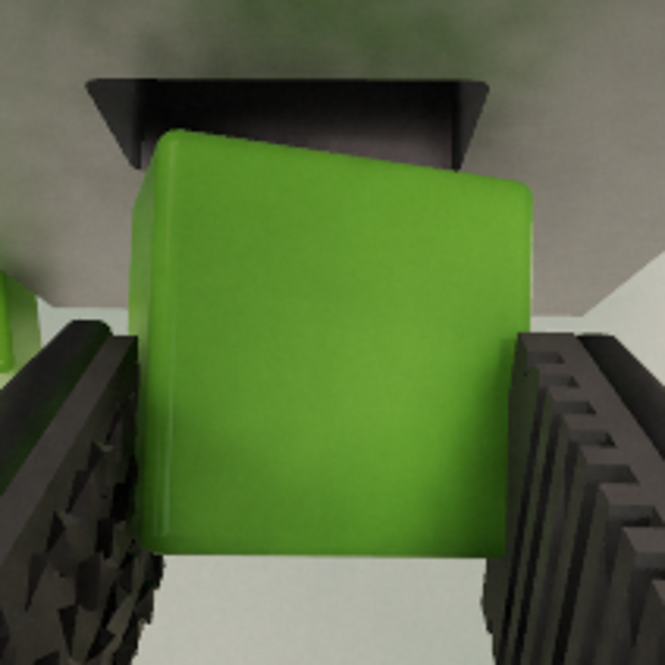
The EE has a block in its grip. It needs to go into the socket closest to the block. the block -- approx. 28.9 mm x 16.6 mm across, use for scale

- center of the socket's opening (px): (290, 131)
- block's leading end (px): (325, 188)
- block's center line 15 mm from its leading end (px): (319, 374)
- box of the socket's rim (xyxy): [80, 78, 493, 174]
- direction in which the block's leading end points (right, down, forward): [0.03, -1.00, 0.05]
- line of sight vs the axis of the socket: 66°
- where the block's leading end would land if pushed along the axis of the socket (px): (326, 128)
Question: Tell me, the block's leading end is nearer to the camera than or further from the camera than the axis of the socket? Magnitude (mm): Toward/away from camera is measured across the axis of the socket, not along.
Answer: 1 mm nearer
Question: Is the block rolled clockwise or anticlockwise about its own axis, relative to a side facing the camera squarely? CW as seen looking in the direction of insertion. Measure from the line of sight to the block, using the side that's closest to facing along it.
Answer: clockwise
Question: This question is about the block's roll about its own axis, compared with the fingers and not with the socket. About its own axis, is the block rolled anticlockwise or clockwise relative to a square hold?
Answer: clockwise
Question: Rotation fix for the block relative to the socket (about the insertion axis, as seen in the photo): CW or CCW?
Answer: CCW
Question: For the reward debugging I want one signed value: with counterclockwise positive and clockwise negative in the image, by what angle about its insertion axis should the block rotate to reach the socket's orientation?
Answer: 19°
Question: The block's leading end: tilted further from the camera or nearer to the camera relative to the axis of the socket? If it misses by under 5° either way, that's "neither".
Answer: neither
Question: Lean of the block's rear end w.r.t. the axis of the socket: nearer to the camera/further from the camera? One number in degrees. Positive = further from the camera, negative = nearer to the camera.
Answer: 1
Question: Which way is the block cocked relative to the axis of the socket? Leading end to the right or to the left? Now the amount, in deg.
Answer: 0°
